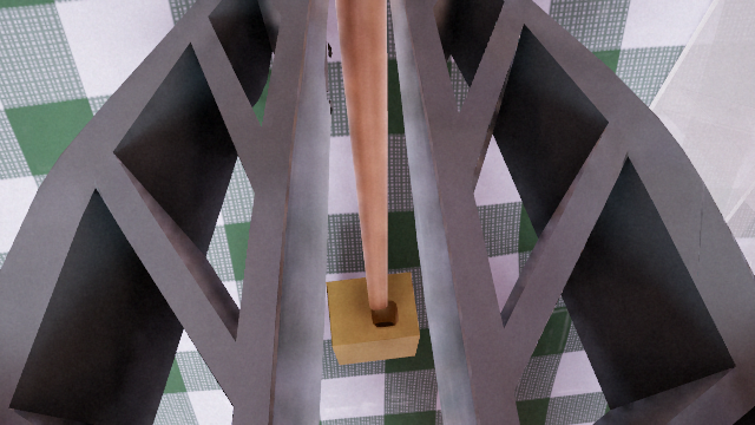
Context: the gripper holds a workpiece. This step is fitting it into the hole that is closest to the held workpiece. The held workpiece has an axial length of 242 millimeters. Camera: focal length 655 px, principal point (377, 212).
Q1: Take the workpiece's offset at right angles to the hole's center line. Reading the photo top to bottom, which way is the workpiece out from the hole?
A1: Toward the top
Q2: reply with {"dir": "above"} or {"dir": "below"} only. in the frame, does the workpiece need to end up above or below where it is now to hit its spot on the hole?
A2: {"dir": "below"}
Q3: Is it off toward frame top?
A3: Yes
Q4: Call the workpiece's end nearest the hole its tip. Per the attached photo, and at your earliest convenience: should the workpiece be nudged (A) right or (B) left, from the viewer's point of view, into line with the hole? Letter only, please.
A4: A
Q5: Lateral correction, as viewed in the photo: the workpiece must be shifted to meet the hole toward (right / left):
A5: Right
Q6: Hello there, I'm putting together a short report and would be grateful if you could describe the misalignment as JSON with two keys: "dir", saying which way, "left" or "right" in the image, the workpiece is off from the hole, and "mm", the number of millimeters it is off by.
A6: {"dir": "left", "mm": 2.2}
